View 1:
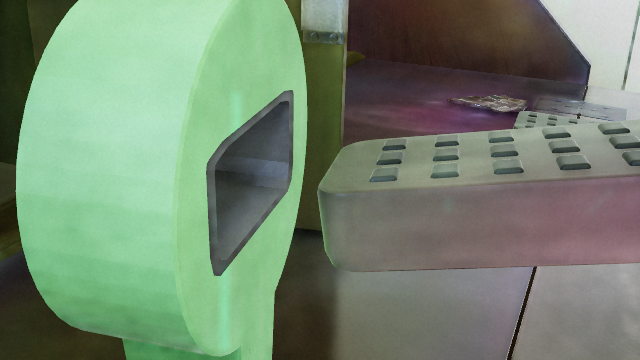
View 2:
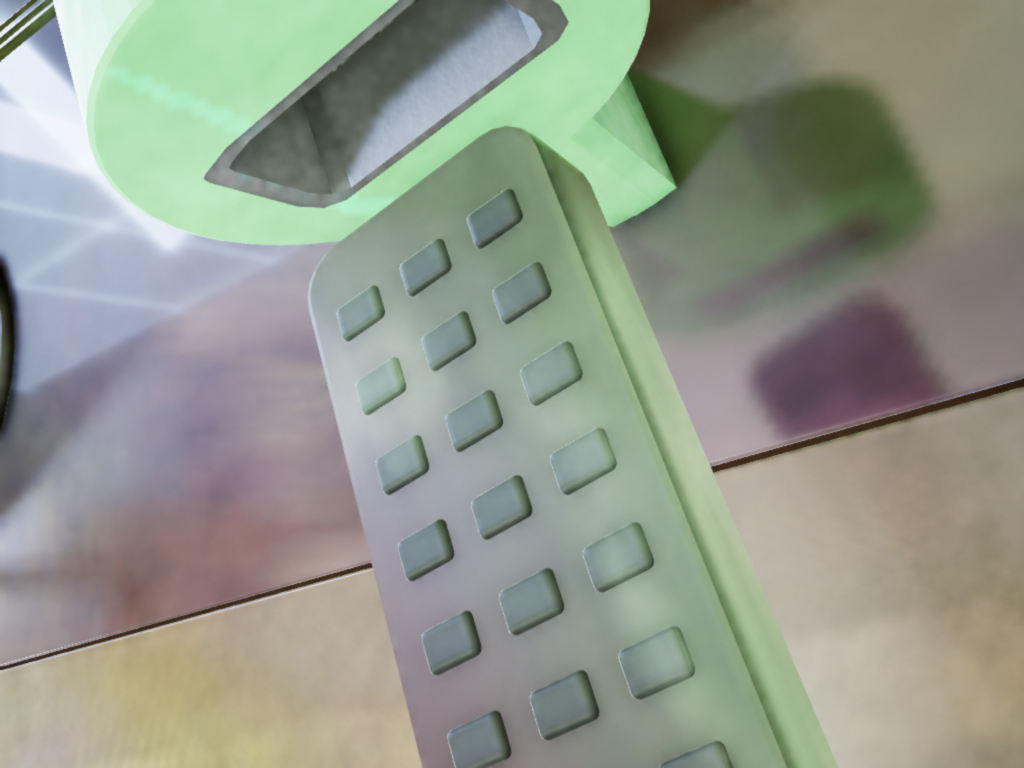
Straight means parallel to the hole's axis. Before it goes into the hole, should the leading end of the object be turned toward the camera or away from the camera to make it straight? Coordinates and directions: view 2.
toward

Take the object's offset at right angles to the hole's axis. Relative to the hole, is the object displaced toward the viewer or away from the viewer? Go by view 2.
Away from the viewer

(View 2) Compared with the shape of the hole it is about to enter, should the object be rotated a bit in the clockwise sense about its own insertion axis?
No

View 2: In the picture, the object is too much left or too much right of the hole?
Too much right
